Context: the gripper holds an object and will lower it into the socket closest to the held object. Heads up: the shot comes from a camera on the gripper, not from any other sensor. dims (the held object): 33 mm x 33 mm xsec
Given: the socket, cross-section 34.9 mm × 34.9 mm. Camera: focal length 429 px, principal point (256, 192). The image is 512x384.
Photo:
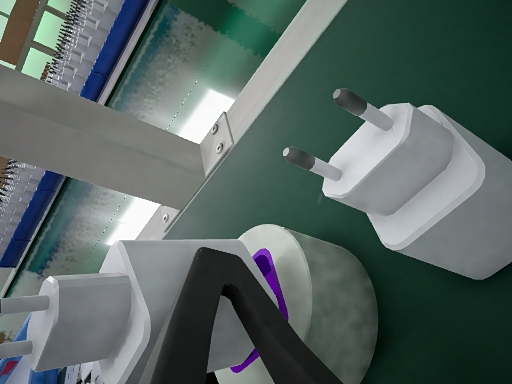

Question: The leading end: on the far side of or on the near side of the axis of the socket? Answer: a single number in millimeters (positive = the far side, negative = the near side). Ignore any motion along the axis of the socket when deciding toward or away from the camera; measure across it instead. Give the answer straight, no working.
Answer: -18.6

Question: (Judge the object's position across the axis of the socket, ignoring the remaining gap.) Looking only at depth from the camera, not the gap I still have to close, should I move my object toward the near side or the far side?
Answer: Toward the far side.

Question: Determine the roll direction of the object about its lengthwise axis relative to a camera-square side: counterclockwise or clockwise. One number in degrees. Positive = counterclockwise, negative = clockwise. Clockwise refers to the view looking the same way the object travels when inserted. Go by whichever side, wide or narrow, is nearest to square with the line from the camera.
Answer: 34

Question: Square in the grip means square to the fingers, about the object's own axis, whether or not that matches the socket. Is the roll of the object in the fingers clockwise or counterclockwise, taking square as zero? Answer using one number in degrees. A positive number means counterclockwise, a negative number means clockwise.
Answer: 6

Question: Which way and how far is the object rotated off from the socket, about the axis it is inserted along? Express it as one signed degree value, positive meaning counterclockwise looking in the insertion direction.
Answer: +7°

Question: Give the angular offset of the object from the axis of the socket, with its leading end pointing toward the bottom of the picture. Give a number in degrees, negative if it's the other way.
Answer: -14

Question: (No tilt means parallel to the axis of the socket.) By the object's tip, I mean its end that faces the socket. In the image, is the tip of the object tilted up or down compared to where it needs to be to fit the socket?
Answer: up

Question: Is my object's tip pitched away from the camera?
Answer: Yes.
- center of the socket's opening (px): (249, 308)
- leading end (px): (238, 300)
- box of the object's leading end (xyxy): [200, 232, 286, 371]
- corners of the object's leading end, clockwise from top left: (238, 232), (286, 310), (237, 371), (200, 293)
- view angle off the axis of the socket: 55 degrees
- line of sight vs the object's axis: 52 degrees
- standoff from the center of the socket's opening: 18.5 mm
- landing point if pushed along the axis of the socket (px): (279, 309)
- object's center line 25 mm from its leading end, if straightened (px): (172, 288)
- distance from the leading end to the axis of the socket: 18.7 mm
